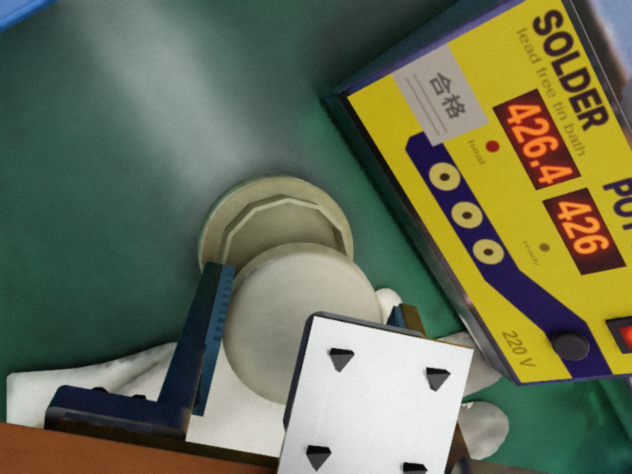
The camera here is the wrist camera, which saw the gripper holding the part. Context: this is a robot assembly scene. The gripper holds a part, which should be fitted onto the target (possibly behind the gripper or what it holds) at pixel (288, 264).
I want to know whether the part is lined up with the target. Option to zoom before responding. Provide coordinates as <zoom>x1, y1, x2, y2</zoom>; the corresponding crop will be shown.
<zoom>80, 94, 460, 474</zoom>
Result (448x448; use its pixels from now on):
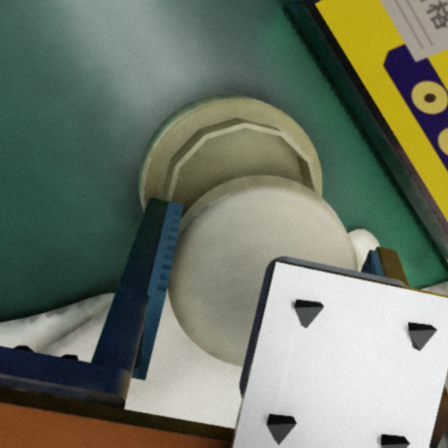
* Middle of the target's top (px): [245, 201]
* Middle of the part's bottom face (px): [259, 262]
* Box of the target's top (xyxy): [166, 124, 319, 276]
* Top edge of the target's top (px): [244, 123]
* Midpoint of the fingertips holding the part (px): [265, 261]
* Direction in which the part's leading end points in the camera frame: [-0.10, -0.19, 0.98]
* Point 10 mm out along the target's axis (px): [252, 209]
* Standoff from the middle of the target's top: 6.1 mm
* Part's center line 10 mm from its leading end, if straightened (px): [267, 273]
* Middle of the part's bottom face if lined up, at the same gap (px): [249, 206]
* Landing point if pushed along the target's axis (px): [255, 256]
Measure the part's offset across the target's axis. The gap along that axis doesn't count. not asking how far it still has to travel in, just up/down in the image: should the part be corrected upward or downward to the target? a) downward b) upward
b
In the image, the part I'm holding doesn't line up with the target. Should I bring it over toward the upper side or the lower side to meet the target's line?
upper
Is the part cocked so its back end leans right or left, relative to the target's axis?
Left
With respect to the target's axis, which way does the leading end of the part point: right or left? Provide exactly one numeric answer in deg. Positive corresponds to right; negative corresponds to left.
8
